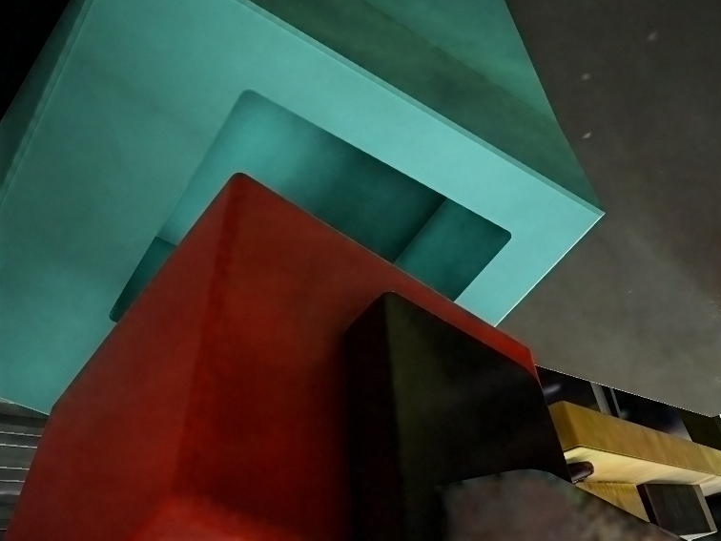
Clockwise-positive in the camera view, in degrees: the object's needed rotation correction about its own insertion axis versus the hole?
-4.9°
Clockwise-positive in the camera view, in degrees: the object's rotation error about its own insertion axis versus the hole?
4.9°
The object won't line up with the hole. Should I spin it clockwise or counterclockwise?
Spin it 4.9° counterclockwise.
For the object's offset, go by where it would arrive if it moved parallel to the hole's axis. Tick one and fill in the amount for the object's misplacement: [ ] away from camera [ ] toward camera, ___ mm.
Toward camera, 2 mm
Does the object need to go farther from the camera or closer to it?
Farther from the camera, by 2 mm.
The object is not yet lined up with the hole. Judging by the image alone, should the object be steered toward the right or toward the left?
Toward the right
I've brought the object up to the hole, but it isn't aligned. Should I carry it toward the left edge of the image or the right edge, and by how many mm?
The right edge, 2 mm
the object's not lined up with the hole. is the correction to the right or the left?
to the right
